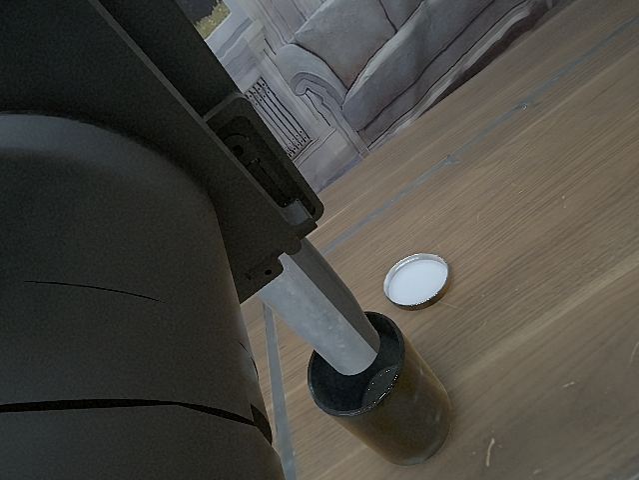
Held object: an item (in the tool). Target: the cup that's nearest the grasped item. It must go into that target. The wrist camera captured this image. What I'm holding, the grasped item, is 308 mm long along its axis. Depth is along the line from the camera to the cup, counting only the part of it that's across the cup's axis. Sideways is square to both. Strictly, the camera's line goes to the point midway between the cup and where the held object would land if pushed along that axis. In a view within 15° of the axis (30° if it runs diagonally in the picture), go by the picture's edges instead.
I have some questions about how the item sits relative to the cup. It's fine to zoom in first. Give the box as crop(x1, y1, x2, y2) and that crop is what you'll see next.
crop(230, 250, 430, 450)
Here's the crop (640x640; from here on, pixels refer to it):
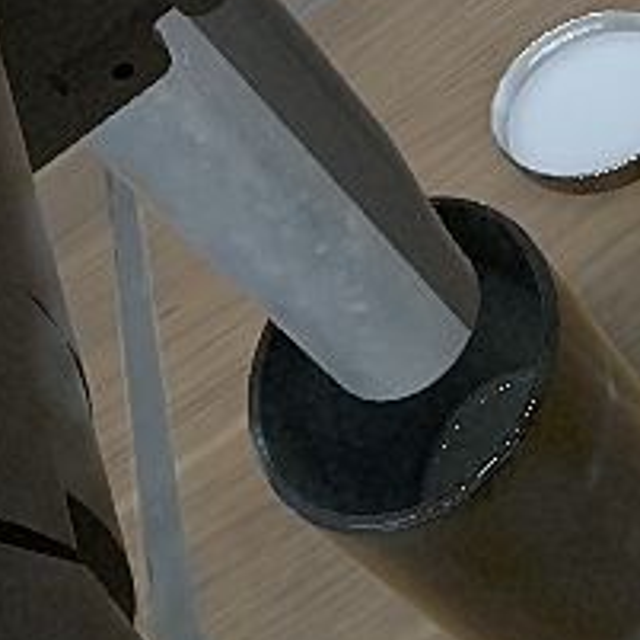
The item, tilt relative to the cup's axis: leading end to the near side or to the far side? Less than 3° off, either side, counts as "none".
none
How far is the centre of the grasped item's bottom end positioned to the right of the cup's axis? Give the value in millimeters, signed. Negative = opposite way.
6.8
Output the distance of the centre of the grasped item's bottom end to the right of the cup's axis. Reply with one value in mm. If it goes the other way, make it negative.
6.8
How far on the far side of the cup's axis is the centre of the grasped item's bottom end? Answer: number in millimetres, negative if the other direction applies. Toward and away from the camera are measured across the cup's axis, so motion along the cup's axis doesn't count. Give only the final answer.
0.4
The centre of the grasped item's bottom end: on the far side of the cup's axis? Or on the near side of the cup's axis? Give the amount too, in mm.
Far side, 0.4 mm
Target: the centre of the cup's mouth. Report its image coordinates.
x=389, y=342
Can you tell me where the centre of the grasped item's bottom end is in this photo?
x=401, y=316
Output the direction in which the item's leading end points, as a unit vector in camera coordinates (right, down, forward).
[0.55, 0.69, 0.47]
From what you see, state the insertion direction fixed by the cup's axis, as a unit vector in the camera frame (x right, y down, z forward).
[0.55, 0.69, 0.47]
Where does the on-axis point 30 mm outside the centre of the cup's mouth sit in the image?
x=328, y=279
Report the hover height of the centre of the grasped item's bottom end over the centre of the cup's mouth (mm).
2.8 mm
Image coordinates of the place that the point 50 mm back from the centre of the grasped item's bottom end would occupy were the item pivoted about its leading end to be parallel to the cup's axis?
x=297, y=204
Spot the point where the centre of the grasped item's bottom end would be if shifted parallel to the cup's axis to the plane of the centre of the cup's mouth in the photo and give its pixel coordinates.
x=406, y=322
